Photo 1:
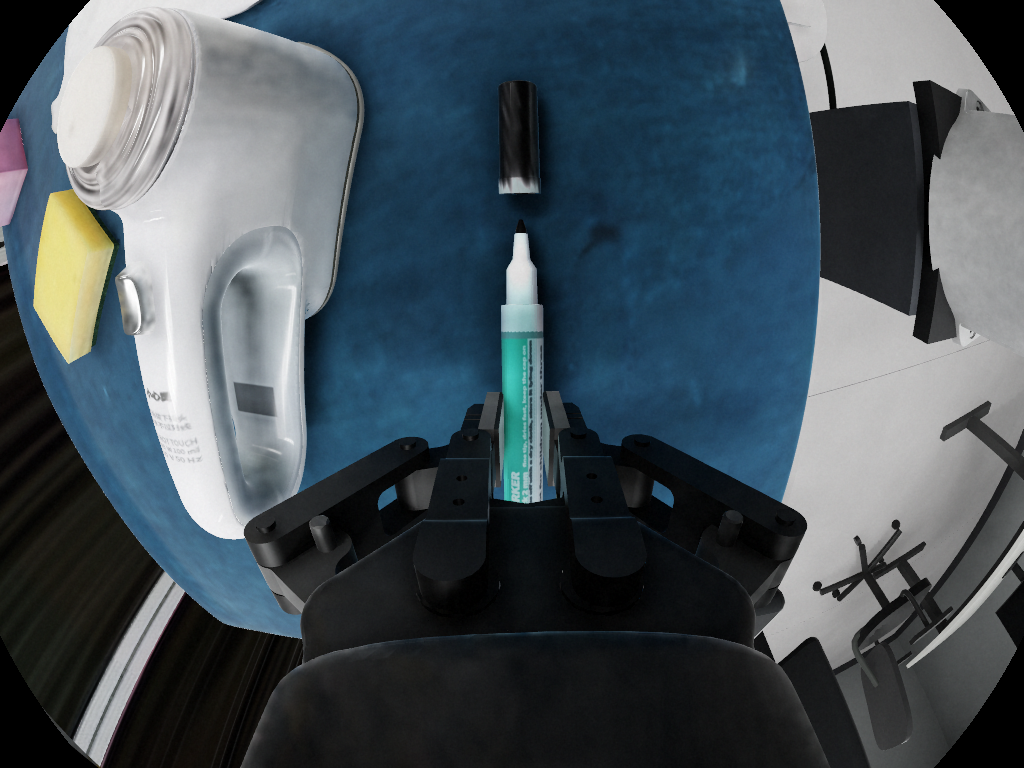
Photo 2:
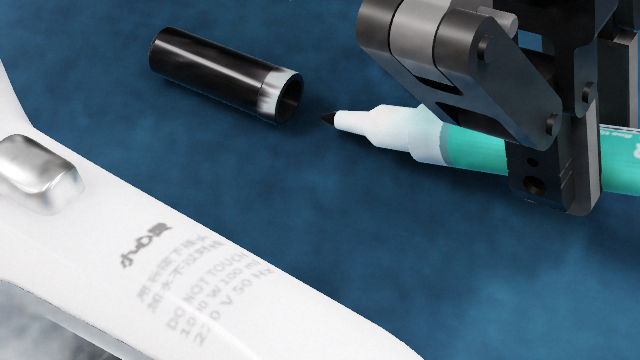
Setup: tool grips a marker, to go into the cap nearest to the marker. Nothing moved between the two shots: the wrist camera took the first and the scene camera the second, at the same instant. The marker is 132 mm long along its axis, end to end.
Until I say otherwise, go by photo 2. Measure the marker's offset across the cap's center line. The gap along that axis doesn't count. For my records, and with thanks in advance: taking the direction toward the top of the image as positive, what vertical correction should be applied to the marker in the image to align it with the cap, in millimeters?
+1.2 mm
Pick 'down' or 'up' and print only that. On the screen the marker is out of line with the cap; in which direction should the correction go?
up
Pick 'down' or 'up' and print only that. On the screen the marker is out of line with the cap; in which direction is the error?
down
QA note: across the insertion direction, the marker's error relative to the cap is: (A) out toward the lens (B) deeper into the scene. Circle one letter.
B
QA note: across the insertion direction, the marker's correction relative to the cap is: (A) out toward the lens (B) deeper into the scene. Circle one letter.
A
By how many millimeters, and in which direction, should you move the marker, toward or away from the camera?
1.9 mm toward the camera
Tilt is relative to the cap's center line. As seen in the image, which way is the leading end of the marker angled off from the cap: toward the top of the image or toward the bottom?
bottom
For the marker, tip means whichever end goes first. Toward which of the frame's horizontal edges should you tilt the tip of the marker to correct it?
Toward the top edge
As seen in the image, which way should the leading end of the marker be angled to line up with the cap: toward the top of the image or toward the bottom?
top
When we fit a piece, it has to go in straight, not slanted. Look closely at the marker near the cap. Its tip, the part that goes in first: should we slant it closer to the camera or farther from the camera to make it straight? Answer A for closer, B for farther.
A
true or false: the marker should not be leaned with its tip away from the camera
true
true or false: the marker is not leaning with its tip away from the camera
false
